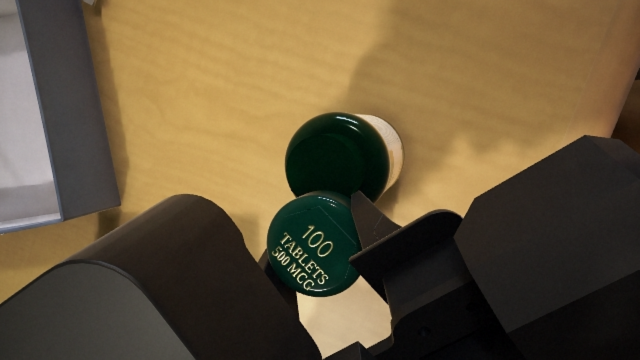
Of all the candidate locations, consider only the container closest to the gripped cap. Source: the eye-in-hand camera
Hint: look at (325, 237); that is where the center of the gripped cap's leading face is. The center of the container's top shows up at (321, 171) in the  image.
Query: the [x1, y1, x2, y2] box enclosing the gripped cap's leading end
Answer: [280, 190, 372, 283]

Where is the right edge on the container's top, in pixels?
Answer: (357, 172)

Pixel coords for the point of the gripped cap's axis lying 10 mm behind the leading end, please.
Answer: (319, 243)

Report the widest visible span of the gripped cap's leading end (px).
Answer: 96

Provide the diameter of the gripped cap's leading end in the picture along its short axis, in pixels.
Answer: 90

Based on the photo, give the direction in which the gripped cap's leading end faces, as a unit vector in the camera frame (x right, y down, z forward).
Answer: [0.24, -0.11, 0.96]

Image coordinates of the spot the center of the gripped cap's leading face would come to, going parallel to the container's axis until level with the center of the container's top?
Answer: (328, 234)

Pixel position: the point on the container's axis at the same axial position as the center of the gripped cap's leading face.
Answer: (318, 172)

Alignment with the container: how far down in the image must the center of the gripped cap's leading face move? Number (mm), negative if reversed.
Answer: -26.8

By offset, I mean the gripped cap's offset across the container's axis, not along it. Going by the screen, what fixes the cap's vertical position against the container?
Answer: Bring it higher

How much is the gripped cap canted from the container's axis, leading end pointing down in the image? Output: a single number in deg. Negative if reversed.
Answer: 0

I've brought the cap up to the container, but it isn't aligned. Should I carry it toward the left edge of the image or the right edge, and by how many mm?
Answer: The left edge, 3.1 mm

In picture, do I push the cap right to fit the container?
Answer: No
